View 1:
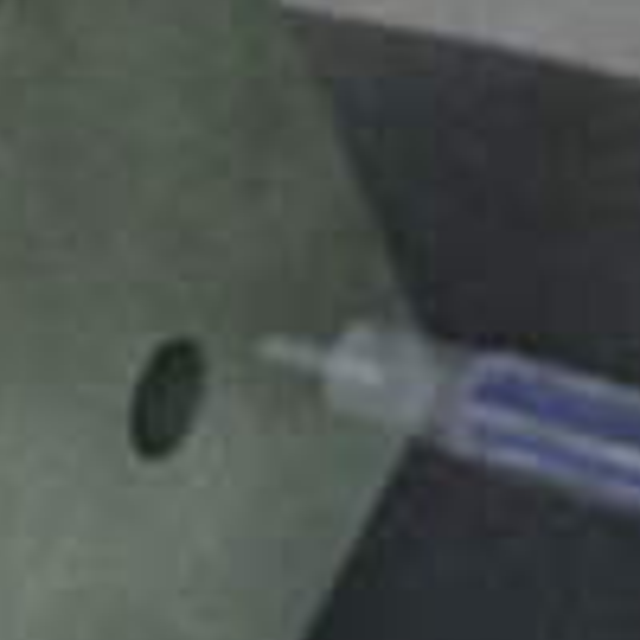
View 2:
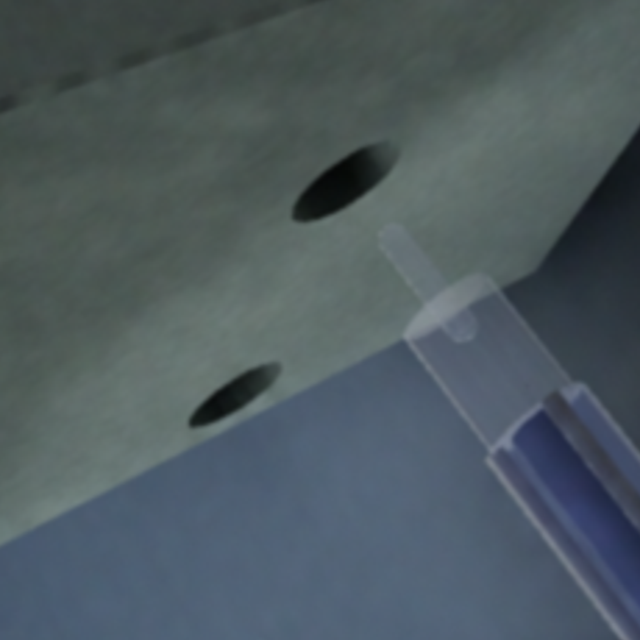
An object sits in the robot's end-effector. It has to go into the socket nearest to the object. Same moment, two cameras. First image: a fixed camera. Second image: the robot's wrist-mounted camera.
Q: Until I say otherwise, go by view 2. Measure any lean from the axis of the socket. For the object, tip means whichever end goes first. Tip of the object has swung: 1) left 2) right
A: 1
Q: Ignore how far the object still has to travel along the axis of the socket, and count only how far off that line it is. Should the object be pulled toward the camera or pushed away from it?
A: pushed
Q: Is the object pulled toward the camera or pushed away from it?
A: pulled
